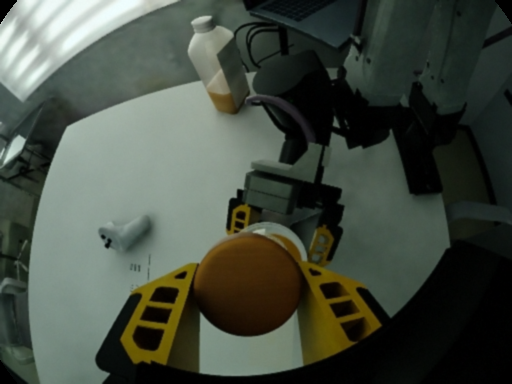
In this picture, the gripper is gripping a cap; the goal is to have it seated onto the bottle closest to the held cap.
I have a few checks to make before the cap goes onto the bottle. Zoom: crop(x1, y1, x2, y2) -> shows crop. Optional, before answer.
crop(180, 210, 330, 360)
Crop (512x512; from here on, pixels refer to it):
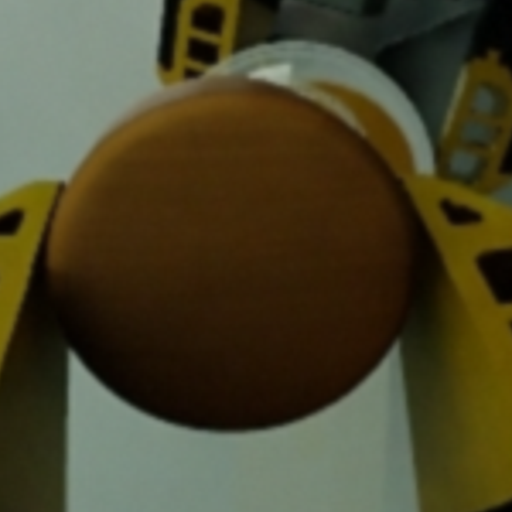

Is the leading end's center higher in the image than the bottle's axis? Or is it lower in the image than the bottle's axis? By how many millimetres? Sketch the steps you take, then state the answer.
Leading end at (225, 223), bottle at (264, 174)
Gap along the axis ≈ 10.6 mm
Pushed straight on, it lands at (238, 221)
Its miss has a component of 47.3 px down in the image
Scale that way ≈ 5.56 px/mm
Offset = 47.3 / 5.56 = 8.5 mm
Answer: lower, 8.5 mm

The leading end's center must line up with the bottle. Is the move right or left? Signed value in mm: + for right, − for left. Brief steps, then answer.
Leading end at (225, 223), bottle at (264, 174)
Gap along the axis ≈ 10.6 mm
Pushed straight on, it lands at (238, 221)
Its miss has a component of 26.7 px left
Scale that way ≈ 5.59 px/mm
Offset = 26.7 / 5.59 = 4.8 mm
Answer: 4.8

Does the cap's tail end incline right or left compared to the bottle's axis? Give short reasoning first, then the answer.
Leading end at (225, 223)
20 mm back along its center line: (233, 264)
If it were straight, that would be at (194, 227)
The difference has a component of 36.7 px right
At about 7.21 px/mm, that's 36.7 / 7.21 = 5.1 mm
Its tail end leans asin(5.1 / 20) = 15° that way, so its leading end points left
Answer: right

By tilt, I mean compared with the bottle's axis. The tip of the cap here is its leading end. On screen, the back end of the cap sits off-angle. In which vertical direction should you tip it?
Up

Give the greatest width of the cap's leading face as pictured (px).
300 px

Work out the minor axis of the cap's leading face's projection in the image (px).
280 px

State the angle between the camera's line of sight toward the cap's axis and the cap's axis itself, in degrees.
17 degrees

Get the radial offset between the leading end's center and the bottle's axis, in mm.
9.8 mm
